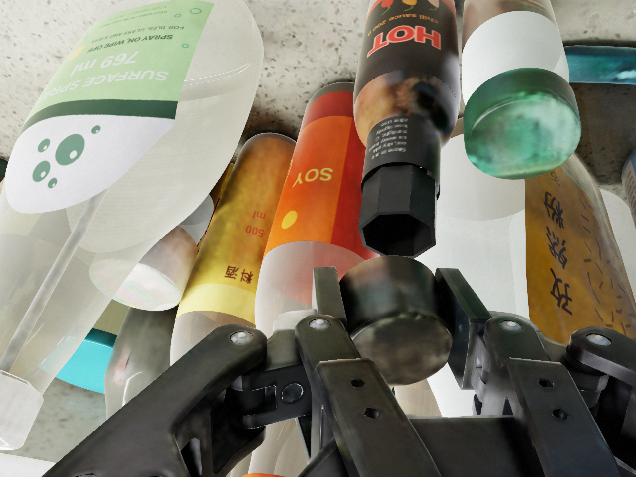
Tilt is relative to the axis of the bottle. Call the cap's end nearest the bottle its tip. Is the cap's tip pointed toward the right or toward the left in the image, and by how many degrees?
Toward the left, 11°
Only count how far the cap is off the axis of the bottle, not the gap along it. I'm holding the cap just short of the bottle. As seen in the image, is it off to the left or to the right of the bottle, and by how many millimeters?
To the left, 2.2 mm
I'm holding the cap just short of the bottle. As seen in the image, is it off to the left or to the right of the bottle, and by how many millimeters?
To the left, 2.2 mm
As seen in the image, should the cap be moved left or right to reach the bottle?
Right
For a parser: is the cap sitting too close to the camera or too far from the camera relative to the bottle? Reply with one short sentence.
It is too far from the camera.
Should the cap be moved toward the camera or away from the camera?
toward the camera
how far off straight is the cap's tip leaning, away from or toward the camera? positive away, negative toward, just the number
+13°
